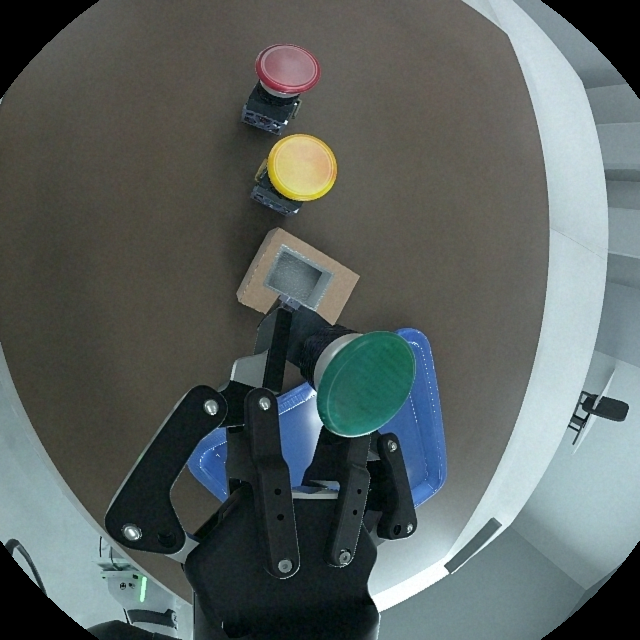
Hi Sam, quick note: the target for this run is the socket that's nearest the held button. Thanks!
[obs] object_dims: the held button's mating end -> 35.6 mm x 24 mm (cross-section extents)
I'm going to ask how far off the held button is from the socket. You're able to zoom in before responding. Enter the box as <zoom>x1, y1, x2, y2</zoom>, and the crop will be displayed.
<zoom>140, 190, 390, 440</zoom>
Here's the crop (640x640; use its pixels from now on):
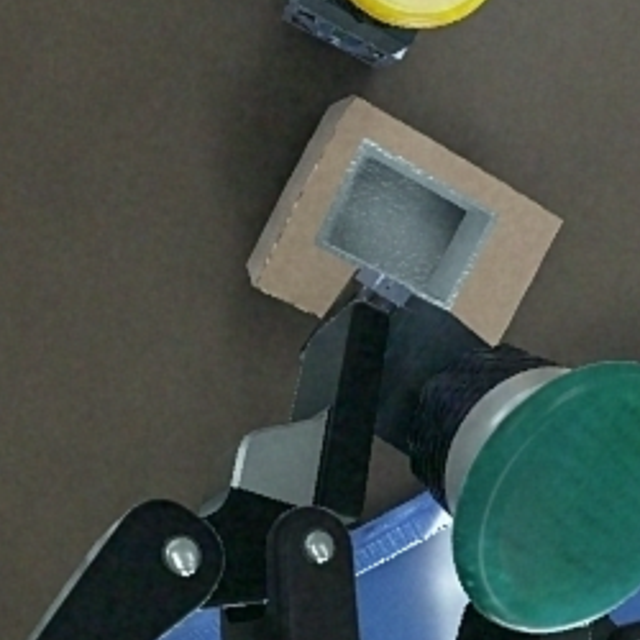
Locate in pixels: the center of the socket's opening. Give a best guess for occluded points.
[407, 227]
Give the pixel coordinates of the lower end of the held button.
[386, 352]
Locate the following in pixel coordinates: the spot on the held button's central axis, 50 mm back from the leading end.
[491, 437]
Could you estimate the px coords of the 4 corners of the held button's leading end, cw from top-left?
[358, 265], [469, 354], [412, 430], [295, 349]
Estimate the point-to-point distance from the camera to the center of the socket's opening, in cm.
18.1 cm
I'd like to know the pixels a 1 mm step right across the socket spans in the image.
3.7
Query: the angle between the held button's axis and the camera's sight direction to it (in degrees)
25.4 degrees
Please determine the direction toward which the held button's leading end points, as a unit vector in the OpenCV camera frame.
[-0.43, -0.25, 0.87]
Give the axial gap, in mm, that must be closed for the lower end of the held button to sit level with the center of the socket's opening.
31.7 mm
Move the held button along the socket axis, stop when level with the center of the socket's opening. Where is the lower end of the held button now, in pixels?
[357, 319]
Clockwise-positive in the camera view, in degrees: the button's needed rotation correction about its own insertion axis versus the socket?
-11.4°
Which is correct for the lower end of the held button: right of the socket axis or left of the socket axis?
Left
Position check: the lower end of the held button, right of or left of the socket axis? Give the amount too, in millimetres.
Left, 14.3 mm
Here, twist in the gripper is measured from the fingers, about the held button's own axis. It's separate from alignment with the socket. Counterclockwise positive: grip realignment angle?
+12.3°
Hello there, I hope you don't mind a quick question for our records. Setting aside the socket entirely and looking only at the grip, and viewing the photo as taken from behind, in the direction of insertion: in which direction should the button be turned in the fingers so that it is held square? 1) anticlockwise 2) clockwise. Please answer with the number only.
1
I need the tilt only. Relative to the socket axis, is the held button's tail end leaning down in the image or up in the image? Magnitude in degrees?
Down, 0.7 degrees
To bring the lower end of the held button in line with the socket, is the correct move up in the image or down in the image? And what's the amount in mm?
Up, 23.6 mm
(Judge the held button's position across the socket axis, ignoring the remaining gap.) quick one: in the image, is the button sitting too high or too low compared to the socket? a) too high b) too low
b
